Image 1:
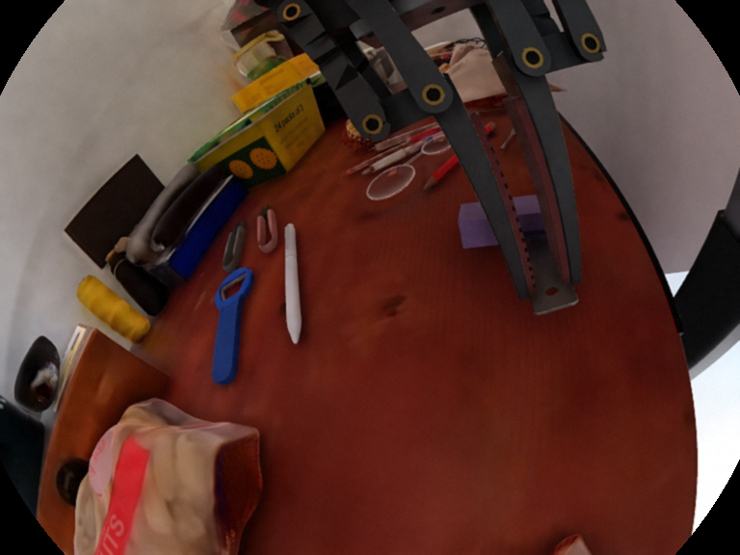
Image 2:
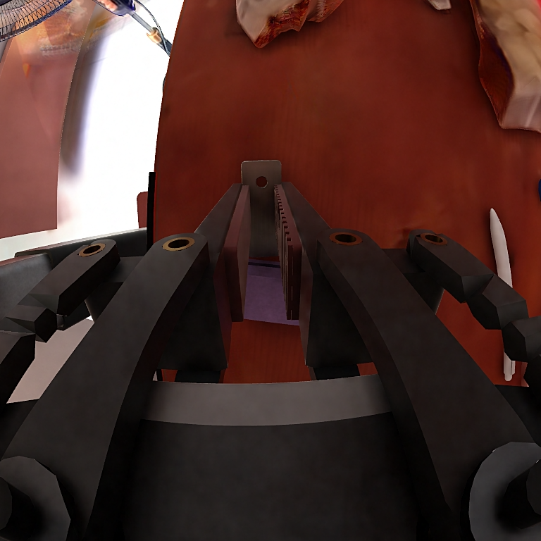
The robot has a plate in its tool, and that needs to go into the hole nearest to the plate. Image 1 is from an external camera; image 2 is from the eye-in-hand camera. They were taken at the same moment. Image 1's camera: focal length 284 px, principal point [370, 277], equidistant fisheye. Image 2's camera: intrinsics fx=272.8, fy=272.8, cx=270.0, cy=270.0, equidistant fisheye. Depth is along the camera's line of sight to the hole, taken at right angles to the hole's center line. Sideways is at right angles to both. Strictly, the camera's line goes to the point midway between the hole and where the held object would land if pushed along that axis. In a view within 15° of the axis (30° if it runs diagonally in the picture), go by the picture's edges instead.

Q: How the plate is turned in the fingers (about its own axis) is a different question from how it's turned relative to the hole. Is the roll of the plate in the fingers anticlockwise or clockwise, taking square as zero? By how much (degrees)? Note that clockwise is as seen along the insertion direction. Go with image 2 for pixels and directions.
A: anticlockwise, 2°

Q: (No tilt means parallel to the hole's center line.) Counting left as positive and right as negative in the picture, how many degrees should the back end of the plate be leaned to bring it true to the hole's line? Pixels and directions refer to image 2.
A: -3°

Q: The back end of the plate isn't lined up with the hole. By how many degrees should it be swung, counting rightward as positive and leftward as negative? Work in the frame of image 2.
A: +3°

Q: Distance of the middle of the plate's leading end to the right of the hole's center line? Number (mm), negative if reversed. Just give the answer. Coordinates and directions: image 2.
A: -0.6

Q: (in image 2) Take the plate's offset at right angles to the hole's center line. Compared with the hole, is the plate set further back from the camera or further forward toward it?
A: Further back

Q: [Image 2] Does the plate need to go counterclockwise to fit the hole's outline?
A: No

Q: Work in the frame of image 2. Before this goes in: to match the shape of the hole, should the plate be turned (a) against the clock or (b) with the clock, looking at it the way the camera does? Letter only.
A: b

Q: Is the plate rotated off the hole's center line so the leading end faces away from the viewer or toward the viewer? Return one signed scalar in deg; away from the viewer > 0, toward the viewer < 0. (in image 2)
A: -4

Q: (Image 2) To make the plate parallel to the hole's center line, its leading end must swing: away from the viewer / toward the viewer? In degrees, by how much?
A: away, 4°
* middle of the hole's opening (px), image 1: [528, 233]
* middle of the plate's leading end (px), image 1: [532, 244]
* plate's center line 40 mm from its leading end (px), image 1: [552, 295]
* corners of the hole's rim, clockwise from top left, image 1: [509, 233], [546, 229], [546, 234], [509, 237]
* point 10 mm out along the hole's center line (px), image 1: [531, 242]
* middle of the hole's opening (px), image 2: [265, 265]
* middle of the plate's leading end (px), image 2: [264, 256]
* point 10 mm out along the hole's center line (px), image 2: [265, 247]
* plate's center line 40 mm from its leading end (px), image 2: [261, 177]
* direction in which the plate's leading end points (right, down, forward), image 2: [0.03, 0.87, 0.49]
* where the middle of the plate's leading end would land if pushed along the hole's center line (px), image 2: [264, 259]
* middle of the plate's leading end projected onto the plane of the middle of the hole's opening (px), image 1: [531, 242]
